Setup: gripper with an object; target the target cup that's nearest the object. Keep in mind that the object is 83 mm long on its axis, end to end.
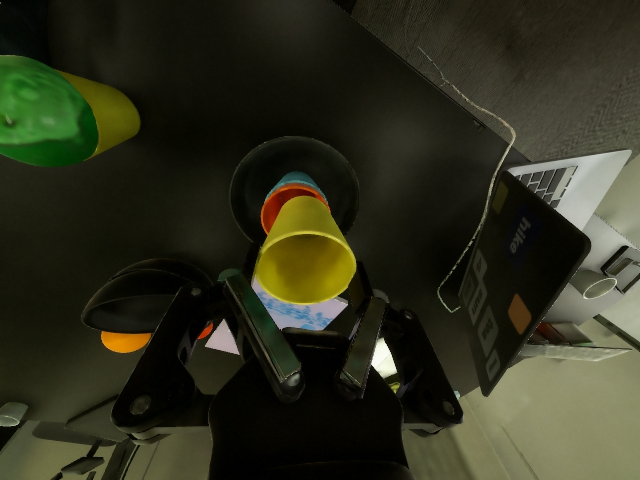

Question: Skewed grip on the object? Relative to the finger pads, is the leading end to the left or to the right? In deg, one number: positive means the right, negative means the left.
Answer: 0
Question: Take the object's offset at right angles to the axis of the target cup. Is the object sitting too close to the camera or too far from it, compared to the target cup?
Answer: Too close
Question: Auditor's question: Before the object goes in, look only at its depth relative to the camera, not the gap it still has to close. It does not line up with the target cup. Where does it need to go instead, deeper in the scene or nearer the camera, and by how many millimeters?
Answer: Deeper in the scene, 5 mm
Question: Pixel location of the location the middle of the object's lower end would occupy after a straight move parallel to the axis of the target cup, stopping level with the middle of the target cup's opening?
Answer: (304, 216)
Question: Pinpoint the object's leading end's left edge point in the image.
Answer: (279, 218)
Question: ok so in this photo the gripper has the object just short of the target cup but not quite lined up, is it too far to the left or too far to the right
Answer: too far to the right
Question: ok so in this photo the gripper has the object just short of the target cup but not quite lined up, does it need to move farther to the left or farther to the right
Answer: farther to the left
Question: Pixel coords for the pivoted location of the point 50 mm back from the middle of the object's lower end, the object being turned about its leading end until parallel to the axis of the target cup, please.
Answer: (305, 243)
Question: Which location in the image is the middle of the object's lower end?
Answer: (304, 218)
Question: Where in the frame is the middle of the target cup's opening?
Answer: (296, 220)
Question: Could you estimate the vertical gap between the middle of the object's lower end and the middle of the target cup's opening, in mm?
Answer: 5 mm
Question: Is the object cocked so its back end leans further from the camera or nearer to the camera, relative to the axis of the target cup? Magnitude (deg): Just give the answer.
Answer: Further, 4°
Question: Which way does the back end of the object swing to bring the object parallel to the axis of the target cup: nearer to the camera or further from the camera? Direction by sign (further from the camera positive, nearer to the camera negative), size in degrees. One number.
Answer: -4
